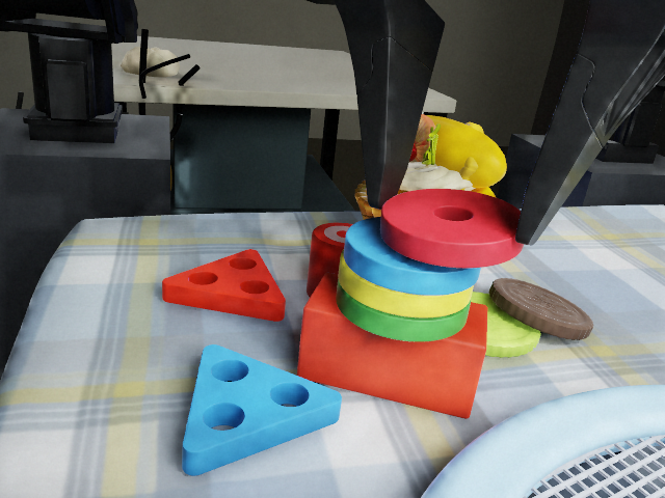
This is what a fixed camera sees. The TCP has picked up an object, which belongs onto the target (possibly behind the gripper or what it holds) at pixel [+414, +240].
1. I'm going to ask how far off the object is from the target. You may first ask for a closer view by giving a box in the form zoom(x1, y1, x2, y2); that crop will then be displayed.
zoom(240, 50, 640, 450)
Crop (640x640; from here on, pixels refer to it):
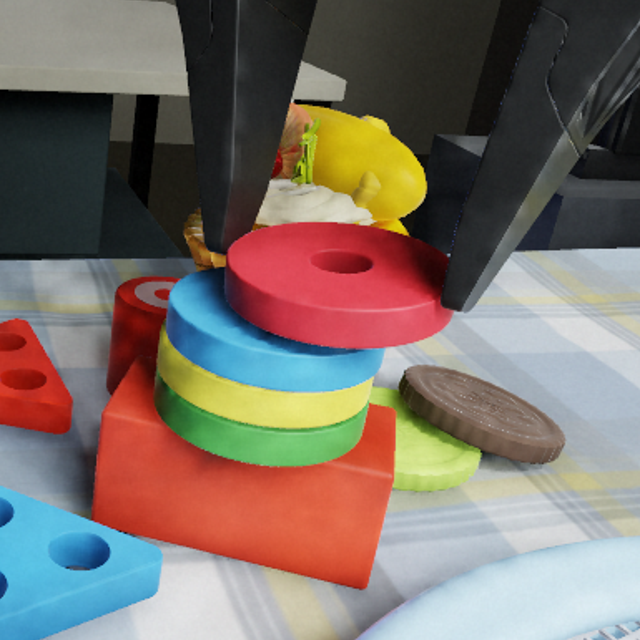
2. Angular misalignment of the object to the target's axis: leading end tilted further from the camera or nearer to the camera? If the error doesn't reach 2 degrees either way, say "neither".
Further
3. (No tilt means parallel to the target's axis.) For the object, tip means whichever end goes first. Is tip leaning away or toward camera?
away
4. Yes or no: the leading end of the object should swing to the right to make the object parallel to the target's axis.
No
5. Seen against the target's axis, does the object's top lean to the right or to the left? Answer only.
Left
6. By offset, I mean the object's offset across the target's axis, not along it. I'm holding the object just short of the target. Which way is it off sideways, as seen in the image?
Right.
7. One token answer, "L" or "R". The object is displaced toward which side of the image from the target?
R
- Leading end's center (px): (336, 297)
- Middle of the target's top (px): (279, 305)
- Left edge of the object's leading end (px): (225, 285)
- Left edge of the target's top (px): (170, 285)
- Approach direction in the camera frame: [-0.11, 0.91, 0.41]
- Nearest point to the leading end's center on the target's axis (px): (282, 286)
